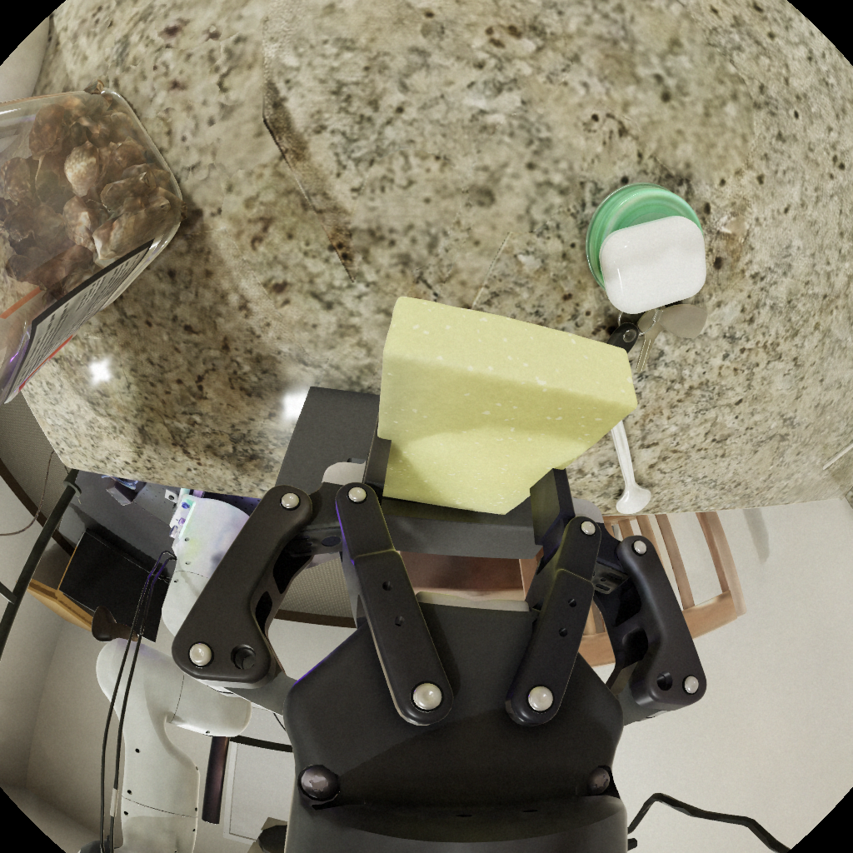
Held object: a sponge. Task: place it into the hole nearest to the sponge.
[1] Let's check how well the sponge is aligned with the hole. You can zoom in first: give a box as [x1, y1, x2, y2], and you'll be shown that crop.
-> [220, 180, 640, 600]
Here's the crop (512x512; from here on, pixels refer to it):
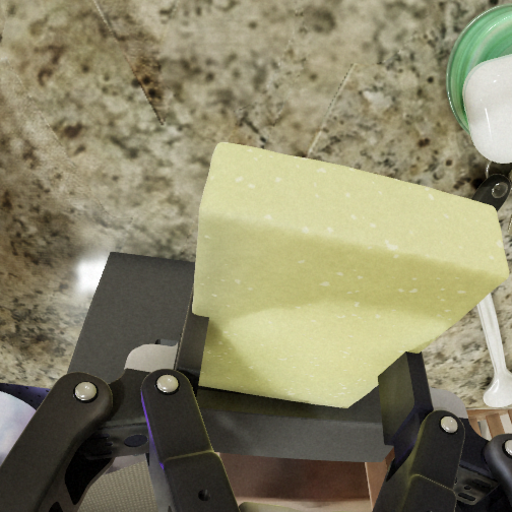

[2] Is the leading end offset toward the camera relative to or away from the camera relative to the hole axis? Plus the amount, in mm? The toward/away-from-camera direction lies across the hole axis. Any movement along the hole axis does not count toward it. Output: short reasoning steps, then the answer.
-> Leading end at [272, 375], hole at [236, 370]
Gap along the axis ≈ 4.1 mm
Pushed straight in, it lands at [270, 381]
Its miss has a component of 1.5 px toward the camera
Scale that way ≈ 1.8 px/mm
Offset = 1.5 / 1.8 = 0.8 mm
Final answer: Toward, 0.8 mm

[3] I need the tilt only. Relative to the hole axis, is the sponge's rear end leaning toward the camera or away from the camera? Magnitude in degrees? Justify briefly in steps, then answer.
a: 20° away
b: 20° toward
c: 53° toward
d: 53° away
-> If it were straight, the sponge would be seen about 41° from end-on
It's seen about 21° from end-on
Its rear end leans 41 - 21 = 20° toward the camera, so its leading end points away from the camera
Final answer: b

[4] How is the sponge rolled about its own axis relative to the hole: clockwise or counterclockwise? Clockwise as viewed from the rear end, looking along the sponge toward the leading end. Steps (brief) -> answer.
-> Across its leading end, its midline runs from [192, 361] to [349, 387]
Matched to the hole, that would run from [191, 366] to [349, 382]
So it's rolled about 4° clockwise
Final answer: Clockwise
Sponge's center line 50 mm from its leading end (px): [300, 327]
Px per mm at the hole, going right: 2.3
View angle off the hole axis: 40°
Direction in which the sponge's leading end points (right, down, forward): [-0.14, 0.45, 0.88]
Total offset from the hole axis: 15.1 mm
